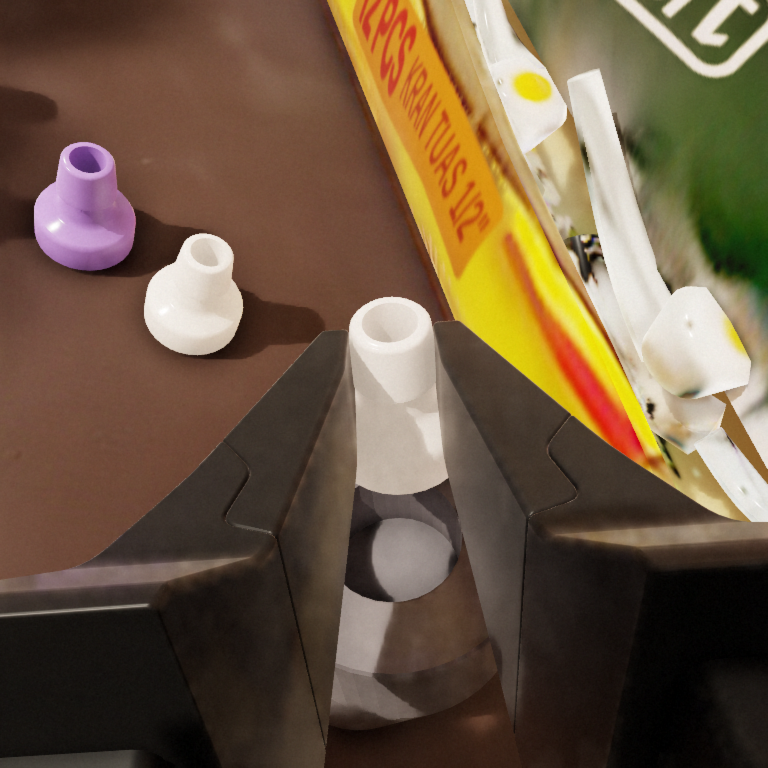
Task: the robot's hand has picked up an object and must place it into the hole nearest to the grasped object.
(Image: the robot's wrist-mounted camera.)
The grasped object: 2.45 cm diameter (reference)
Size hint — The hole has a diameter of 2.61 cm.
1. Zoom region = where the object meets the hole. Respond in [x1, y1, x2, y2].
[170, 250, 590, 670]
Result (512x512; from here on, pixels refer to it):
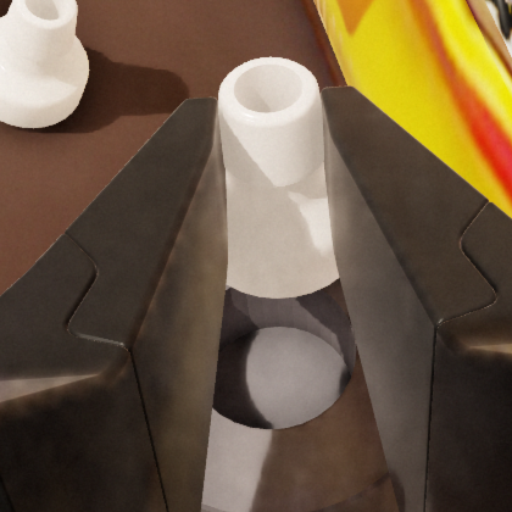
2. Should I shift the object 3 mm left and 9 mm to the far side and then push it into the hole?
Not yet. That move goes the wrong way. Move the object 3 mm left and 9 mm to the near side. Then guide it straight in.
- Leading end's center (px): (280, 228)
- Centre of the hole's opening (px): (271, 348)
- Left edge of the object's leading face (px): (195, 237)
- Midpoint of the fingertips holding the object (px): (261, 129)
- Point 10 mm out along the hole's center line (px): (267, 316)
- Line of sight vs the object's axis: 37°
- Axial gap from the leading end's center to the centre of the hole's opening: 20 mm
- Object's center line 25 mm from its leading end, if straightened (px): (269, 111)
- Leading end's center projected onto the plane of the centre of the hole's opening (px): (286, 298)
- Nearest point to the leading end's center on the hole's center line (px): (263, 281)
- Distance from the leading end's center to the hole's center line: 9 mm
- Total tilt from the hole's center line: 2°
